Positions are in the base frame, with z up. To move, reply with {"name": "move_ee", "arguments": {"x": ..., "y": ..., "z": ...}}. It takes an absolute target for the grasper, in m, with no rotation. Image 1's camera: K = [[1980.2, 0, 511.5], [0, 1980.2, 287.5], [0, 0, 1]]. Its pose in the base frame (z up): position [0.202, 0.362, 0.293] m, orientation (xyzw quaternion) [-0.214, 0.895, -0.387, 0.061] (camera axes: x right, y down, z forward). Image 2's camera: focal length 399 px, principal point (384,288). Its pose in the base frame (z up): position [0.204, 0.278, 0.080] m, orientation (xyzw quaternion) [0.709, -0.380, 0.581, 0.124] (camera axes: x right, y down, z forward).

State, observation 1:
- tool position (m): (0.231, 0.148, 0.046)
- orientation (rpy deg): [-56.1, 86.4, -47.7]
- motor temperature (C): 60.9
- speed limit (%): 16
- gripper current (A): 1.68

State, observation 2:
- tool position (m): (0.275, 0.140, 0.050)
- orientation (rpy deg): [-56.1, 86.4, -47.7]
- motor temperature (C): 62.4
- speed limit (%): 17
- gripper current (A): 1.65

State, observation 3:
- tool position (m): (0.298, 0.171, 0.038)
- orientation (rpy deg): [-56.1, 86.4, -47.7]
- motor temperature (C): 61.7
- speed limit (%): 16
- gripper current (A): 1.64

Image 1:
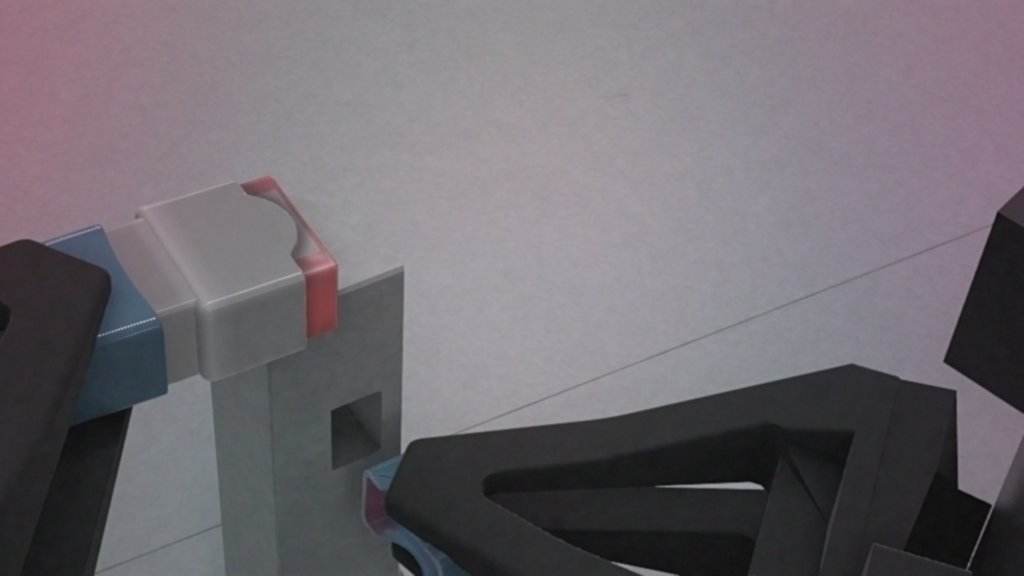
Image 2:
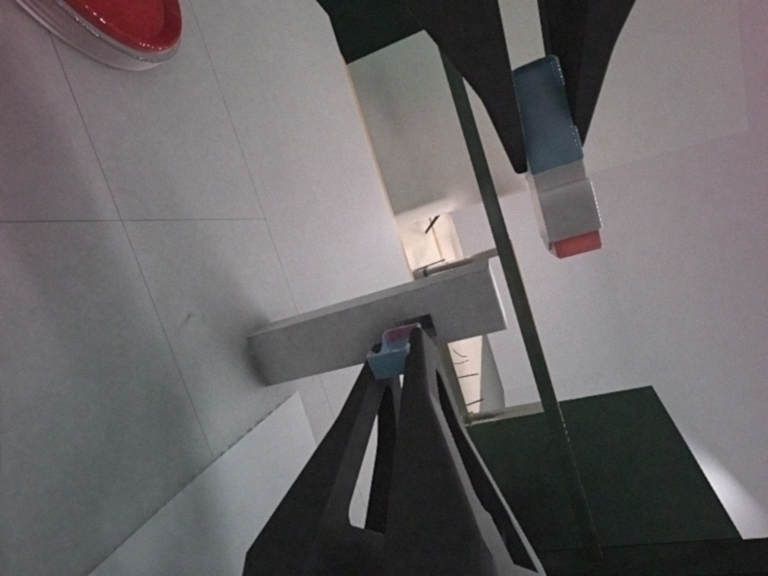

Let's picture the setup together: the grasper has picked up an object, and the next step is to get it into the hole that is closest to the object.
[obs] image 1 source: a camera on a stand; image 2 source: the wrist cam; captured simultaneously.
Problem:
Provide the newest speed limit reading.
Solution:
16%
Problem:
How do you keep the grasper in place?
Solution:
{"name": "move_ee", "arguments": {"x": 0.298, "y": 0.171, "z": 0.038}}
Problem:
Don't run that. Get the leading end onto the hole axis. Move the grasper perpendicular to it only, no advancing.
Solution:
{"name": "move_ee", "arguments": {"x": 0.297, "y": 0.170, "z": 0.039}}
